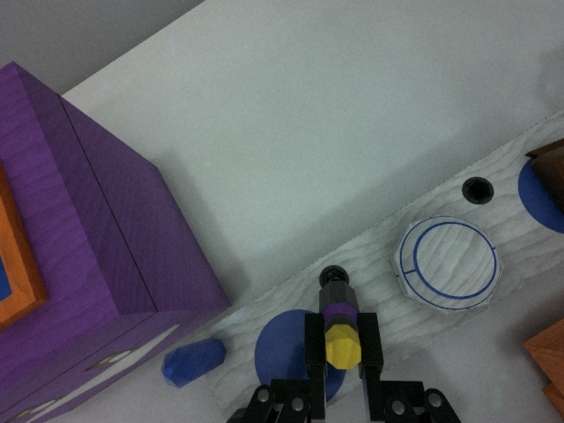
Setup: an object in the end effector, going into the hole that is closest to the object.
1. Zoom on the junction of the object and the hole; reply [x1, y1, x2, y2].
[280, 230, 380, 330]
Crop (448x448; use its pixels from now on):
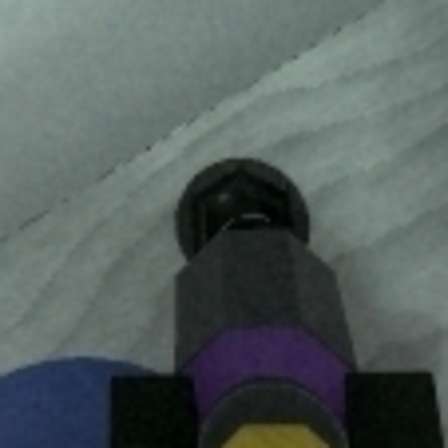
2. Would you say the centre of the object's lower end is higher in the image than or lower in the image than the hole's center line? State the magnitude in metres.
0.0022 m lower
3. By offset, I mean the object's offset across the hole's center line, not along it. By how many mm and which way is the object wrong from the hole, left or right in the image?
0.6 mm right
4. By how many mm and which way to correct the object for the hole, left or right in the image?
0.6 mm left
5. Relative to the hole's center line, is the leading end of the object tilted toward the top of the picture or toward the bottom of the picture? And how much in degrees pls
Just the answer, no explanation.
25° up
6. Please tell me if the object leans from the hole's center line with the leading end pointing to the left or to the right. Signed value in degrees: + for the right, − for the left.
-1
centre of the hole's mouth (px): x=242, y=224
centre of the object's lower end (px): x=249, y=241
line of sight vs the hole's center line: 3°
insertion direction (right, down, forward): [0.15, 0.25, 0.96]
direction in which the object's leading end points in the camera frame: [0.12, -0.18, 0.98]
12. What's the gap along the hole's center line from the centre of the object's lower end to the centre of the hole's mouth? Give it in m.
Can't tell exactly when looking along the axis: roughly 0.0000 to 0.0130 m. A side view would help.
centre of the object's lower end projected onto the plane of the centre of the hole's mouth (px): x=249, y=245
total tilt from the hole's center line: 25°
